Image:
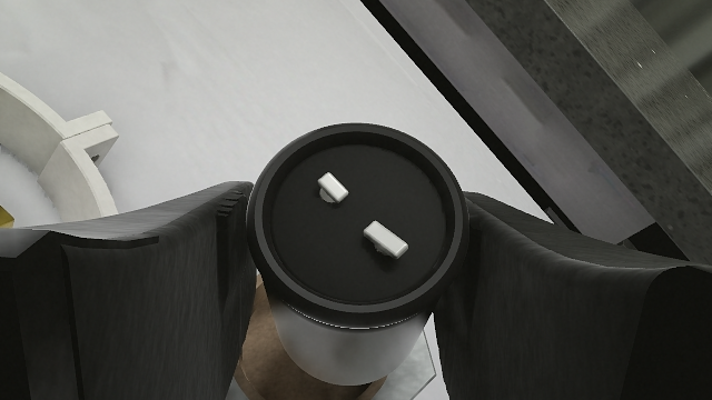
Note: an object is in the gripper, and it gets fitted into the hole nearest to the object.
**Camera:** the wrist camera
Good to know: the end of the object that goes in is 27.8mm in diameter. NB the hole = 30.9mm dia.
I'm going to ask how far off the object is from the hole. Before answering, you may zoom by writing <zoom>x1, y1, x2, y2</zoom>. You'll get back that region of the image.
<zoom>180, 50, 530, 400</zoom>
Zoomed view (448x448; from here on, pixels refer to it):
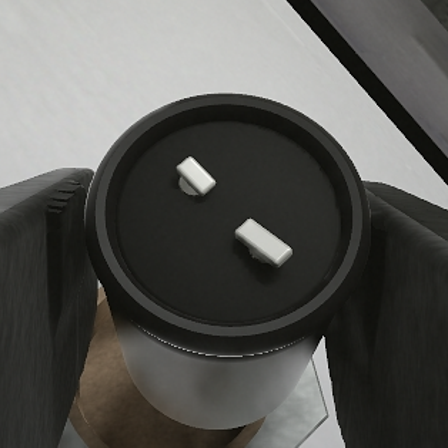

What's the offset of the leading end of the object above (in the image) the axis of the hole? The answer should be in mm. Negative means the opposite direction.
2.0

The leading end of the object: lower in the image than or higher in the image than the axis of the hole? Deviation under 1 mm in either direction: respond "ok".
higher

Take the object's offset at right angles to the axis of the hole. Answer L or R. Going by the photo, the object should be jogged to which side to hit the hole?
L

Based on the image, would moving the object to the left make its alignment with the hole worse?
No

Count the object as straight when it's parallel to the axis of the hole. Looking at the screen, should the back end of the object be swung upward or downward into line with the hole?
downward

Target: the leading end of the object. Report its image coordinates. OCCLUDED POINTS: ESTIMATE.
(215, 336)

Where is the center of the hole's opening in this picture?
(169, 364)

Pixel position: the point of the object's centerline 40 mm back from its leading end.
(227, 225)

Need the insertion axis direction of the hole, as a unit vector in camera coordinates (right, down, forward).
[-0.06, 0.43, 0.90]

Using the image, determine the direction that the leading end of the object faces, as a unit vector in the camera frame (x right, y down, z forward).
[-0.04, 0.46, 0.89]

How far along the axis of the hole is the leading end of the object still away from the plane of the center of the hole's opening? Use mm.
Unclear when looking along the axis: probably 2 to 16 mm. A side view would settle it.

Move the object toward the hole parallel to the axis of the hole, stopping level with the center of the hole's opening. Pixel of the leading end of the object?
(212, 352)
